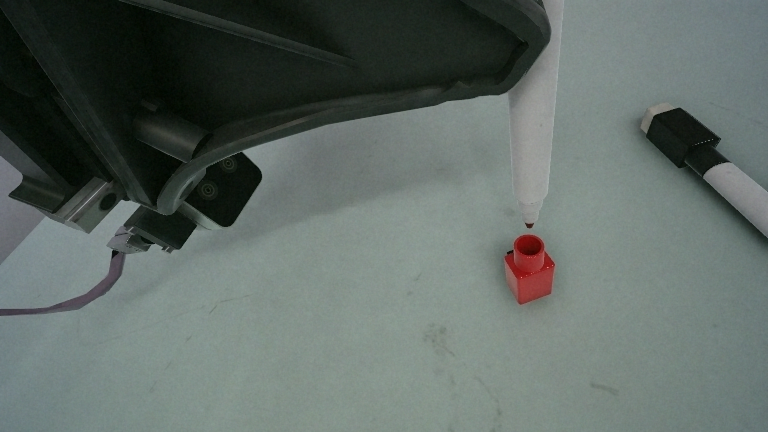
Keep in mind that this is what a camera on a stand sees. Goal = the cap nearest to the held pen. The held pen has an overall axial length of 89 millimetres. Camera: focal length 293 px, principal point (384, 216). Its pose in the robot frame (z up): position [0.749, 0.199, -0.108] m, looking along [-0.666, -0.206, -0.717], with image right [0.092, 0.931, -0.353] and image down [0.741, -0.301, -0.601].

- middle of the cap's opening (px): (528, 245)
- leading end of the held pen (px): (529, 226)
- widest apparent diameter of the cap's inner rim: 25 px
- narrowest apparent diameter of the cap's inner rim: 19 px
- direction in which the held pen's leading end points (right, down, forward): [0.35, 0.59, 0.73]
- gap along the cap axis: 2.5 mm
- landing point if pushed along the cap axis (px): (529, 230)
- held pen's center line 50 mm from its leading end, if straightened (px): (530, 92)
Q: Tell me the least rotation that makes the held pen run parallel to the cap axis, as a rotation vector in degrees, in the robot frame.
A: [0, -1, 0]
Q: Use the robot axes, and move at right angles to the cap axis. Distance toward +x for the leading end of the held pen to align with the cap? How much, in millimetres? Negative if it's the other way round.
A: +5.4
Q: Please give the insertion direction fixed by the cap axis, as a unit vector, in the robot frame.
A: [0.00, 0.00, -1.00]
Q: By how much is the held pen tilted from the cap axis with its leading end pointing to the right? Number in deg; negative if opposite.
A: 0
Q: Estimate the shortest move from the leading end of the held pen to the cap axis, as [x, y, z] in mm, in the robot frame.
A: [5.4, -2.4, 0.0]
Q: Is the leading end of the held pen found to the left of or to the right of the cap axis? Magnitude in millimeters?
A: right, 0.2 mm
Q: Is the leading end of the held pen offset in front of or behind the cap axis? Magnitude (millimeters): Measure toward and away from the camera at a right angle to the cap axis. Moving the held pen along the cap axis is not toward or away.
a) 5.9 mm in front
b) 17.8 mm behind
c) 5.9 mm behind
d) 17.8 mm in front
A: c
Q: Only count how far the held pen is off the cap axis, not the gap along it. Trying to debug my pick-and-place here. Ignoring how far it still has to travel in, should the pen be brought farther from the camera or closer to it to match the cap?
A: Closer
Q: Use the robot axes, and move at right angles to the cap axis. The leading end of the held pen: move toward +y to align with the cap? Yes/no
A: no
